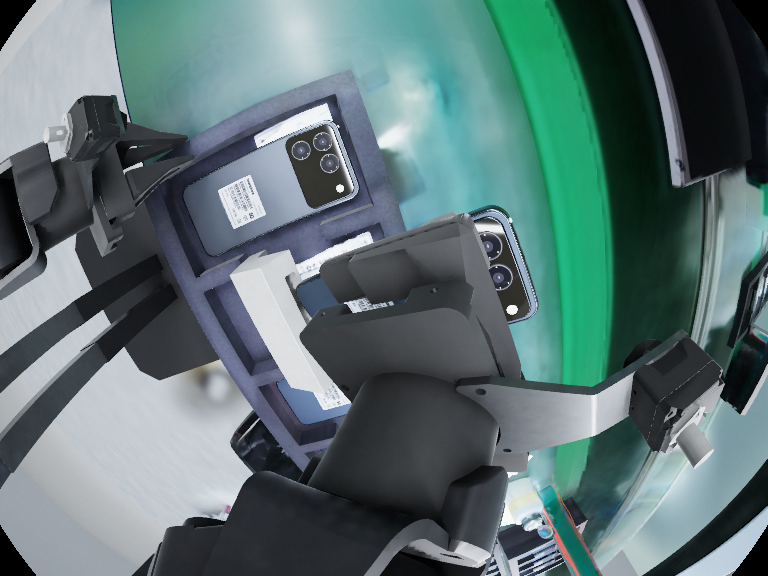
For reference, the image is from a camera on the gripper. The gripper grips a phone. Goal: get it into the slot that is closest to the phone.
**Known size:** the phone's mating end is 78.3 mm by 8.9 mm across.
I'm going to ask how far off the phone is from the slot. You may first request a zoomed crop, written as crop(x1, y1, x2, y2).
crop(210, 150, 570, 510)
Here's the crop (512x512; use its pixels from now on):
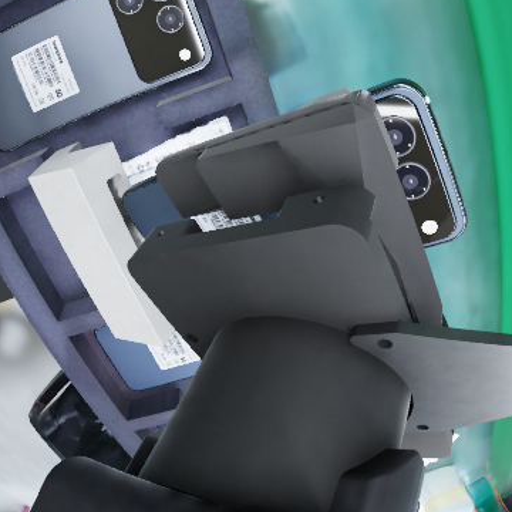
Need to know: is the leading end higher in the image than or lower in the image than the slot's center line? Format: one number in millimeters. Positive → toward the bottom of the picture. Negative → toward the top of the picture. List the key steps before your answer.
Leading end at [157, 248], slot at [142, 240]
Gap along the axis ≈ 4.8 mm
Pushed straight in, it lands at [151, 248]
Its miss has a component of 8.0 px toward the bottom of the picture
Scale that way ≈ 1.77 px/mm
Offset = 8.0 / 1.77 = 4.5 mm
Answer: 4.5
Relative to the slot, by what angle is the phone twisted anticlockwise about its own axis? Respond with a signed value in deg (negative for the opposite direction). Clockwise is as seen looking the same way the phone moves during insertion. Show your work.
Across its leading end, its midline runs from [123, 203] to [188, 289]
Matched to the slot, that would run from [126, 200] to [185, 293]
So it's rolled about 6° anticlockwise
Answer: 6
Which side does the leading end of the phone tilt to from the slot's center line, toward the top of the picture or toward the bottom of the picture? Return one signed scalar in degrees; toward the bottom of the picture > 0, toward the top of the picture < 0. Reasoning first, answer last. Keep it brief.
Leading end at [157, 248]
50 mm back along its center line: [227, 227]
If it were straight, that would be at [230, 247]
The difference has a component of 19.9 px toward the top of the picture
At about 2.01 px/mm, that's 19.9 / 2.01 = 9.9 mm
Its back end leans asin(9.9 / 50) = 11° that way, so its leading end points toward the bottom of the picture
Answer: 11
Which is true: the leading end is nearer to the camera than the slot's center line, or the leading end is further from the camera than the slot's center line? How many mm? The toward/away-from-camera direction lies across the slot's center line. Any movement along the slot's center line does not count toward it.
further, 6.6 mm
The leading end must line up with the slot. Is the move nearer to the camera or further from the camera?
nearer
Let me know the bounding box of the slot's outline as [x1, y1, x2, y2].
[105, 171, 175, 303]
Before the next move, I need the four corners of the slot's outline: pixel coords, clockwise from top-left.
[105, 181], [119, 171], [175, 291], [165, 303]
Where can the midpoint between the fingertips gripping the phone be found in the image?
[371, 177]
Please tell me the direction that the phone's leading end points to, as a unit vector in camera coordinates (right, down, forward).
[-0.82, 0.28, 0.50]
